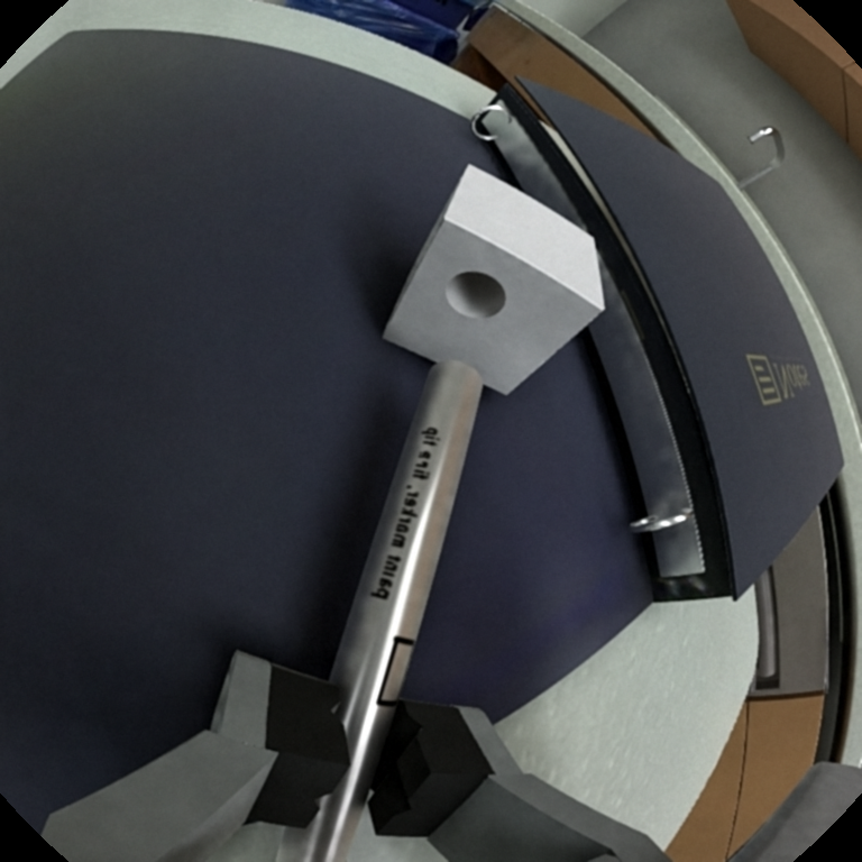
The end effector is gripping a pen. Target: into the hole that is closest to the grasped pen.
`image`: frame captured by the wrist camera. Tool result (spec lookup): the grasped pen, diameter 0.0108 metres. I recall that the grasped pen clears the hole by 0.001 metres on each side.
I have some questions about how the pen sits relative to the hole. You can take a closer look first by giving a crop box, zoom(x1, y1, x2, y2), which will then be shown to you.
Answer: zoom(320, 190, 690, 560)
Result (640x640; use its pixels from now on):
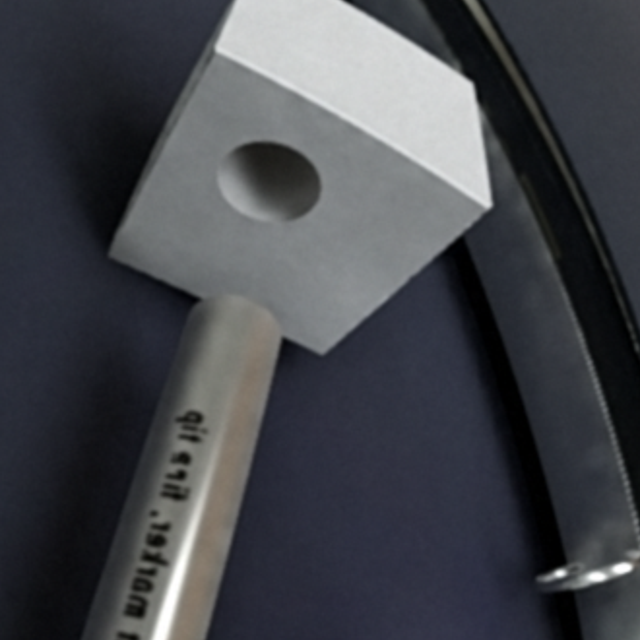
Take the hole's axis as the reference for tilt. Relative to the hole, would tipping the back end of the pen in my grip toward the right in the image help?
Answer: Yes
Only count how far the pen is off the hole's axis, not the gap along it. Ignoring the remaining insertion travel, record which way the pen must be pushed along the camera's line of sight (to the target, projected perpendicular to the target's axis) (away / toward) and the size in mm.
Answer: Toward, 7.5 mm
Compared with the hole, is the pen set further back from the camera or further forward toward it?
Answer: Further back
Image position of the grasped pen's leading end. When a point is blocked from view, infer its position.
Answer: (236, 321)
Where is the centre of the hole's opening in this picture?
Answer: (269, 183)
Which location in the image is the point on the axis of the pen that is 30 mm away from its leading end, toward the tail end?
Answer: (164, 568)
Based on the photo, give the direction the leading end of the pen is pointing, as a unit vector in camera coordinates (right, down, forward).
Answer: [0.26, -0.84, 0.48]
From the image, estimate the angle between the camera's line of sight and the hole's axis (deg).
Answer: 40°
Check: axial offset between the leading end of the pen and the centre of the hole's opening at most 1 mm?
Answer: No
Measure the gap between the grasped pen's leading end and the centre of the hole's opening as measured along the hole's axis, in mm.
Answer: 16.2 mm
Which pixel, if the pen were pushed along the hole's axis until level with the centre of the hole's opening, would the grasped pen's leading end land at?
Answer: (259, 226)
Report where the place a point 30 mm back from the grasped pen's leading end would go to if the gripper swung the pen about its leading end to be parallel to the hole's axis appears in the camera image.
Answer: (175, 570)
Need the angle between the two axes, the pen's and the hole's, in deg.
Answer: 2°
